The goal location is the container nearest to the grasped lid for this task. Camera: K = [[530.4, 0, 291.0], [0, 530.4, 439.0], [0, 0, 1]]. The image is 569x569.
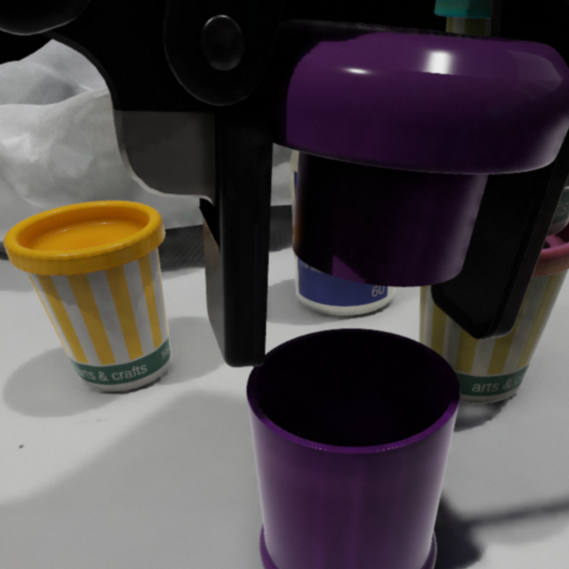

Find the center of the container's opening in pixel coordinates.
(351, 381)

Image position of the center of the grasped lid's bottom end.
(376, 251)

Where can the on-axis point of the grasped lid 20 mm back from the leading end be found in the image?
(400, 116)

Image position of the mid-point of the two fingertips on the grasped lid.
(356, 338)

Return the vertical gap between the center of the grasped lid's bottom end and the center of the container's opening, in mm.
26.1

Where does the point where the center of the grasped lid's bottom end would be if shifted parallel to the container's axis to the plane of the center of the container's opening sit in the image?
(369, 377)

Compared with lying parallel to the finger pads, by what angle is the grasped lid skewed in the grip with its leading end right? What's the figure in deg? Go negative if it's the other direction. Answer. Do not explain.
-1

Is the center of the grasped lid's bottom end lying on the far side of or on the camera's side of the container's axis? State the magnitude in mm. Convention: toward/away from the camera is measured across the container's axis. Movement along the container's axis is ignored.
1.4 mm to the far side

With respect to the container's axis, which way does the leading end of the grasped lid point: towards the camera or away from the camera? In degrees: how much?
3° towards

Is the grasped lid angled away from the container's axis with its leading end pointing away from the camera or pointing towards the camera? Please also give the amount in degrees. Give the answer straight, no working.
3° towards
